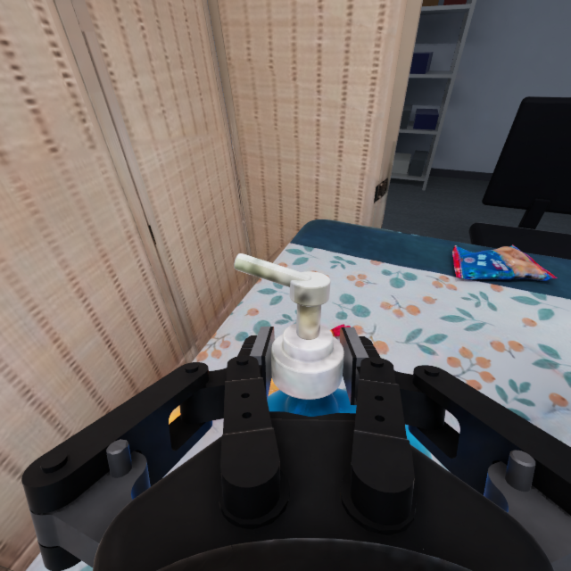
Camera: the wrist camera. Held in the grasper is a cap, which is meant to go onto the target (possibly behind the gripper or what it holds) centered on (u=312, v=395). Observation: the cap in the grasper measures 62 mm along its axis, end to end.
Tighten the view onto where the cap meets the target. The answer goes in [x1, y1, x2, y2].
[260, 280, 400, 420]
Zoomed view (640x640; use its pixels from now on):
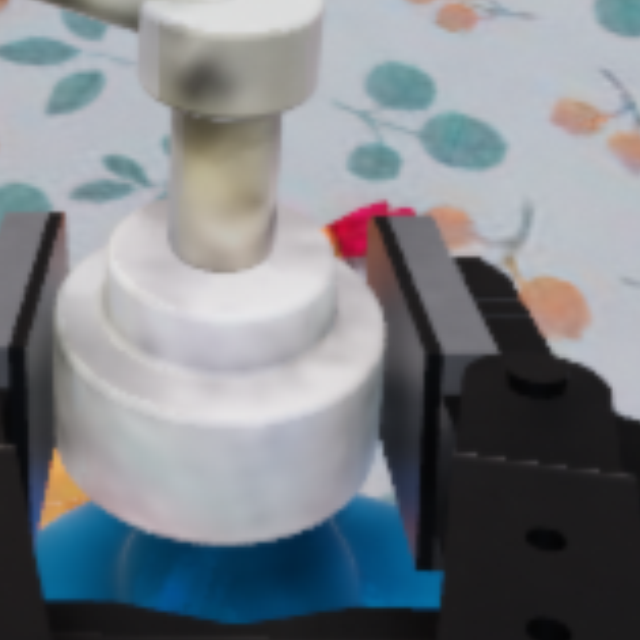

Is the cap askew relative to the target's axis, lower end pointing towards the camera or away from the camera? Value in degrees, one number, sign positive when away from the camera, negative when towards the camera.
-14

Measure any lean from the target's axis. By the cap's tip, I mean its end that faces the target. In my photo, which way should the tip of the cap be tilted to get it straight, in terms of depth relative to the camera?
Away from the camera
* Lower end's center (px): (213, 429)
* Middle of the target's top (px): (242, 525)
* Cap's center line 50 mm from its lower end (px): (231, 21)
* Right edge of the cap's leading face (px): (376, 441)
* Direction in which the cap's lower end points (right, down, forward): [-0.01, 0.91, 0.41]
